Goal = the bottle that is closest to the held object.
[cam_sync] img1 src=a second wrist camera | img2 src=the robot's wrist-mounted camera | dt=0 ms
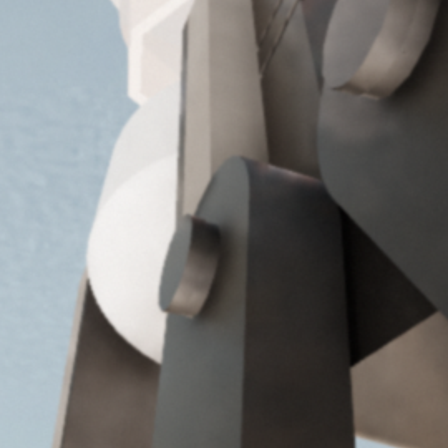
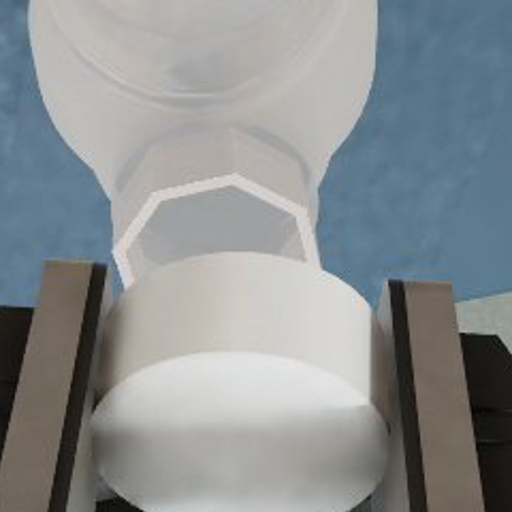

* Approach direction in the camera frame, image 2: [-0.01, -0.57, 0.82]
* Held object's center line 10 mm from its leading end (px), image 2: (239, 426)
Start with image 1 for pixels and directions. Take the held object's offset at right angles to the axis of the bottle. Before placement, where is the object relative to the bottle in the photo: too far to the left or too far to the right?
It's too far to the right.
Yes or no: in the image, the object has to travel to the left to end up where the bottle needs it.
Yes
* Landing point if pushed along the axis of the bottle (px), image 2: (234, 251)
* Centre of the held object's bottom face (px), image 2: (242, 351)
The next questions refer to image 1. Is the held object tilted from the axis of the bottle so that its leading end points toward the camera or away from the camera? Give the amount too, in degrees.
9° away
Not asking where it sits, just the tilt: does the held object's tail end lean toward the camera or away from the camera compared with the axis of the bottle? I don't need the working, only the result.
Toward
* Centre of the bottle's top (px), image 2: (217, 263)
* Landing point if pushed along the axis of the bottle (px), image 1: (235, 81)
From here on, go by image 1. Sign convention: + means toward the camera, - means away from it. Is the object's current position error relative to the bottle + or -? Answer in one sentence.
The error is -.
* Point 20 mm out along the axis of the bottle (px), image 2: (224, 372)
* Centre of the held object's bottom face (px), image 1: (253, 191)
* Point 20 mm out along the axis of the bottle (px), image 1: (245, 185)
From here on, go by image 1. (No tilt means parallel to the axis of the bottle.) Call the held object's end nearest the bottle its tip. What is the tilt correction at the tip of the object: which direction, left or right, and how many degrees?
Left, 7°
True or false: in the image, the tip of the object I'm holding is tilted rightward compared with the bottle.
True
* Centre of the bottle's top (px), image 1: (227, 65)
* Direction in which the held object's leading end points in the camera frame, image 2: [0.07, -0.71, 0.70]
